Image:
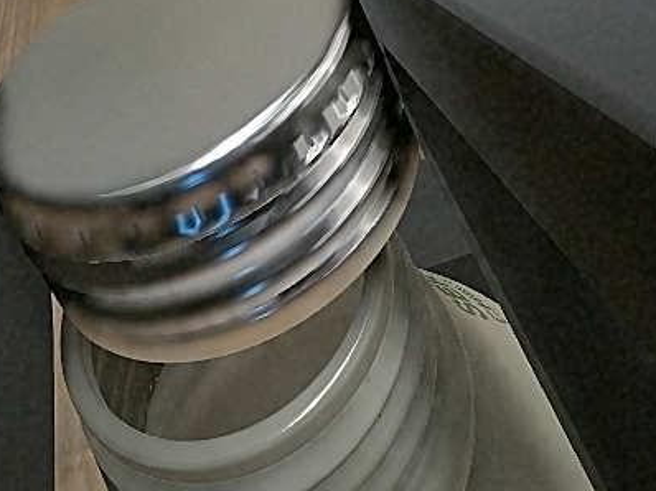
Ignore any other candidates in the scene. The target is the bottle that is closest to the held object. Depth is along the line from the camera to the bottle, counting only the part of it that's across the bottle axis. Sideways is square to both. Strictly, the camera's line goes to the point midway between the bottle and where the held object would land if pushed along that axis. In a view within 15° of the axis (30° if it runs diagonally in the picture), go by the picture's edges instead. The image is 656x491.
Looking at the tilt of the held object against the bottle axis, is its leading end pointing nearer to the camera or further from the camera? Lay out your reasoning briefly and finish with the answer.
If it were straight, the held object would be seen about 46° from end-on
It's seen about 51° from end-on
Its tail end leans 51 - 46 = 5° further from the camera, so its leading end points nearer to the camera
Final answer: Nearer
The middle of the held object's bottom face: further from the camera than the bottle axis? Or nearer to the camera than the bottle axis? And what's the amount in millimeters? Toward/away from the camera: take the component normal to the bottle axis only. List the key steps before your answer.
Leading end at x=229, y=173, bottle at x=215, y=270
Gap along the axis ≈ 4.7 mm
Pushed straight on, it lands at x=245, y=204
Its miss has a component of 38.0 px further from the camera
Scale that way ≈ 8.07 px/mm
Offset = 38.0 / 8.07 = 4.7 mm
Final answer: Further, 4.7 mm
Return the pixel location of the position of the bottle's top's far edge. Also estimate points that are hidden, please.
x=161, y=162
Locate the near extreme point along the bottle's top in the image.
x=295, y=428
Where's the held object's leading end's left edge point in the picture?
x=54, y=285
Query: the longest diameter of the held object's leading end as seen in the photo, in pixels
403 px
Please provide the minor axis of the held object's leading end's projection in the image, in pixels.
269 px
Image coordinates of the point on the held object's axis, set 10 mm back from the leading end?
x=189, y=97
